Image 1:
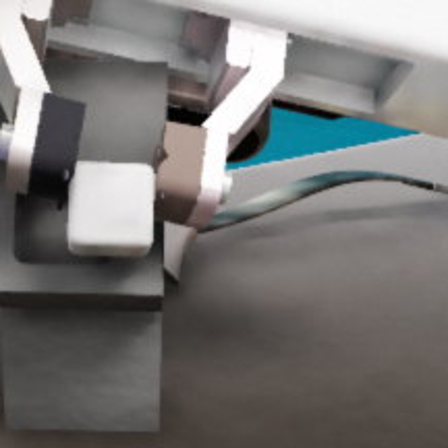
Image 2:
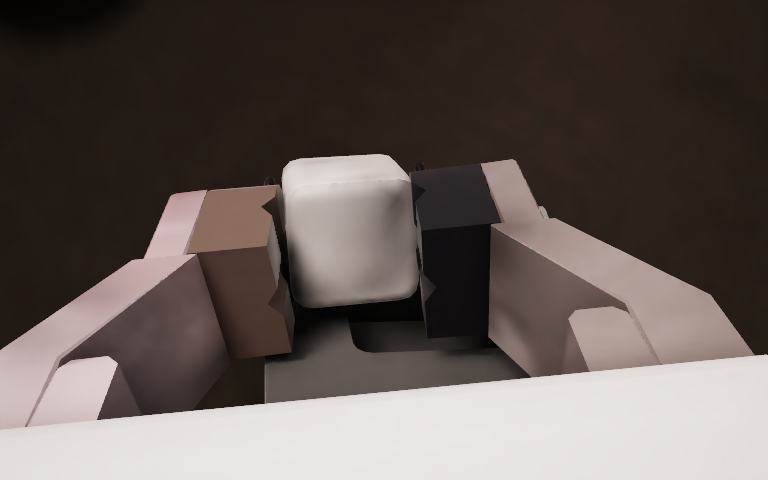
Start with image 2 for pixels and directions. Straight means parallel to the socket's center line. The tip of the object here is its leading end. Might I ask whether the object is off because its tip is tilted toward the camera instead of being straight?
Yes

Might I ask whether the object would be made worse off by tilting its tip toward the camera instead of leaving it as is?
Yes

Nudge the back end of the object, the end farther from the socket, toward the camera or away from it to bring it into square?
Toward the camera

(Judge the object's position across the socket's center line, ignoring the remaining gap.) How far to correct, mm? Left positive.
-11.1 mm

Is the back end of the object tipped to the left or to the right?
left

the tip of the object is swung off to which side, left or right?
right

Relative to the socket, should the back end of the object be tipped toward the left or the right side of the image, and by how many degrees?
Toward the right side, 6 degrees

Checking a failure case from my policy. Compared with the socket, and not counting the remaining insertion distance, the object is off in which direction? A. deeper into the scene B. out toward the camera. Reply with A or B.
B

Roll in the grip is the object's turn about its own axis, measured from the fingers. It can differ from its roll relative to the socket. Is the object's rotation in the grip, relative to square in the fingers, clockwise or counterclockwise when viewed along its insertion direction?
Counterclockwise
